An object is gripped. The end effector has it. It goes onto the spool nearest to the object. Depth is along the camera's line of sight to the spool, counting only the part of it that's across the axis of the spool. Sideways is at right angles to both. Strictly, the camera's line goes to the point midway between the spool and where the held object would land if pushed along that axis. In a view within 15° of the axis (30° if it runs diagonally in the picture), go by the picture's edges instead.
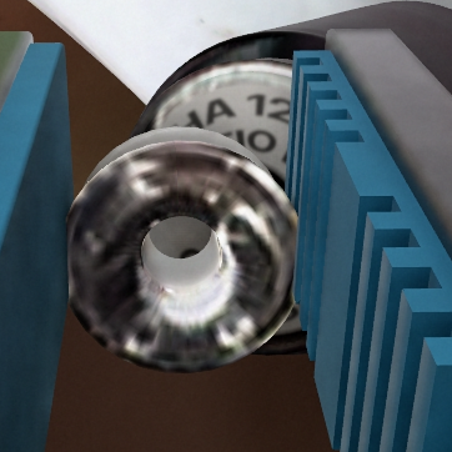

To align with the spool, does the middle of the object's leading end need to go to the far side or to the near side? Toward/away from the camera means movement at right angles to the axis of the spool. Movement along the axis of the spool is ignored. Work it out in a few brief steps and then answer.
Leading end at (180, 228), spool at (250, 211)
Gap along the axis ≈ 7.8 mm
Pushed straight on, it lands at (206, 214)
Its miss has a component of 38.7 px to the far side
Scale that way ≈ 8.7 px/mm
Offset = 38.7 / 8.7 = 4.4 mm
Answer: near side

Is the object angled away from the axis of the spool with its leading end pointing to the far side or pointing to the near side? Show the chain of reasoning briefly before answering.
Leading end at (180, 228)
10 mm back along its center line: (181, 263)
If it were straight, that would be at (139, 251)
The difference has a component of 26.9 px to the near side
At about 9.99 px/mm, that's 26.9 / 9.99 = 2.7 mm
Its back end leans asin(2.7 / 10) = 16° that way, so its leading end points to the far side
Answer: far side

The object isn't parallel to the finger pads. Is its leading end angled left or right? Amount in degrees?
right, 1°
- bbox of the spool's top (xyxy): [114, 60, 403, 355]
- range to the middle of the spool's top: 9.3 cm
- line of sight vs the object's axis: 18°
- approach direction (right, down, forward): [0.38, -0.17, 0.91]
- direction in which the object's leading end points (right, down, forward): [0.00, -0.27, 0.96]
